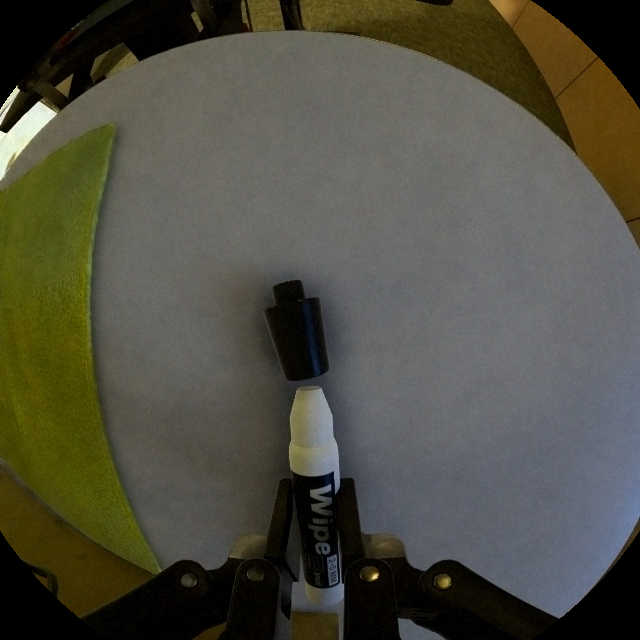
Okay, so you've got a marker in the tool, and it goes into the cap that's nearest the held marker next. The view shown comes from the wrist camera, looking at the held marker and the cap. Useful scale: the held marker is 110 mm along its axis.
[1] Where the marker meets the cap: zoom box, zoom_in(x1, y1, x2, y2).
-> zoom_in(240, 320, 430, 510)
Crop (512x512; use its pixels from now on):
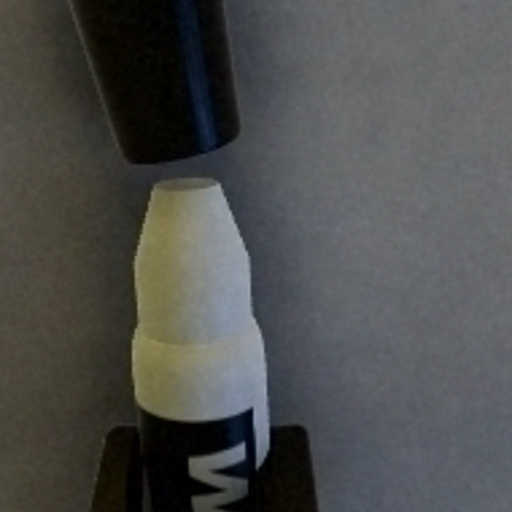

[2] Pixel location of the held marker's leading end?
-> (186, 183)

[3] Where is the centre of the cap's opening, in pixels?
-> (181, 142)

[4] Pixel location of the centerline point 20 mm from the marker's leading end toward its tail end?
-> (196, 332)

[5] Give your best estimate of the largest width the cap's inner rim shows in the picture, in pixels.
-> 119

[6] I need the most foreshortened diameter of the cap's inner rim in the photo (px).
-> 26

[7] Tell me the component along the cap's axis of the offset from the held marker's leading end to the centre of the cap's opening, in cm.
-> 0.51

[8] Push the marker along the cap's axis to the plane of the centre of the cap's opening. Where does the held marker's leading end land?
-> (176, 144)

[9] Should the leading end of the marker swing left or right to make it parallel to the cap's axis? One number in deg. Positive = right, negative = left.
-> -10

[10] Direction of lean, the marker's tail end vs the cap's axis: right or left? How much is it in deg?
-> 10° left

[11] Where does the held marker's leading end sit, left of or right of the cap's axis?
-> left

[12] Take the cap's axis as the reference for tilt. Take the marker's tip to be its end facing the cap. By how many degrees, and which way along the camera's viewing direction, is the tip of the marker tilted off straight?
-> 5° away from the camera

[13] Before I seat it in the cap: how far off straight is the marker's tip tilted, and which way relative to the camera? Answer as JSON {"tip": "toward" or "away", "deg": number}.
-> {"tip": "away", "deg": 5}
